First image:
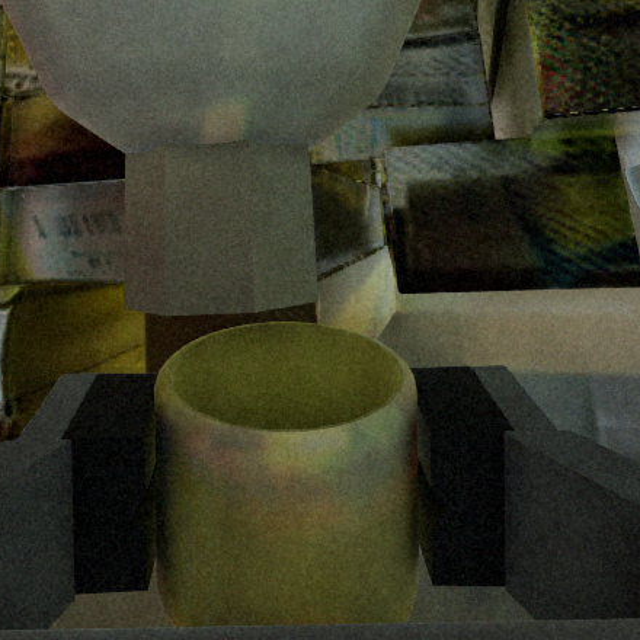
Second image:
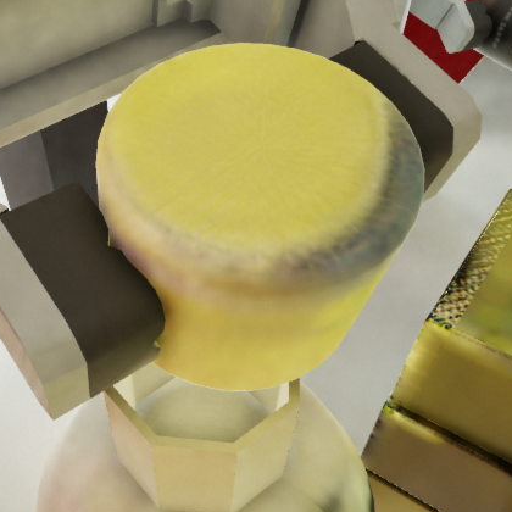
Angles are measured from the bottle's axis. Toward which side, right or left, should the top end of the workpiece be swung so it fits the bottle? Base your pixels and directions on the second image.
left
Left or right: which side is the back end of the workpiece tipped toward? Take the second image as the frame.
Right
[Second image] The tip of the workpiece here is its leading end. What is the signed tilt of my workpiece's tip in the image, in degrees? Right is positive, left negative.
-5.5°
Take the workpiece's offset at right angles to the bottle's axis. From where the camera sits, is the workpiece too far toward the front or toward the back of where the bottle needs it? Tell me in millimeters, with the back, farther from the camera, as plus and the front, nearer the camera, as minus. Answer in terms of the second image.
+8.5 mm
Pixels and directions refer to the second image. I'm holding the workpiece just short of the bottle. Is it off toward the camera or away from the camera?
It's off away from the camera.
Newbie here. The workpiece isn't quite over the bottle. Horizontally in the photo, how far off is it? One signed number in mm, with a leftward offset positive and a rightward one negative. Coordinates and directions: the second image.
-3.2 mm
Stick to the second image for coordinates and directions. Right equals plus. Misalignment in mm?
3.2 mm
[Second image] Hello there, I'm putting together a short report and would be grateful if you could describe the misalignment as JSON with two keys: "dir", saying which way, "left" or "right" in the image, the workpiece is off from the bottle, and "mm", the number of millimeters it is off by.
{"dir": "right", "mm": 3.2}
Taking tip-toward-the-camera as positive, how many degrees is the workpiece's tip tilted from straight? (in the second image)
-10.0 degrees
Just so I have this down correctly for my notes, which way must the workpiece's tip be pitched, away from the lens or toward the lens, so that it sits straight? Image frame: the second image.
Toward
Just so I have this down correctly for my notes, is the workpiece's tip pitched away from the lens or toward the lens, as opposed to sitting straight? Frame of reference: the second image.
Away
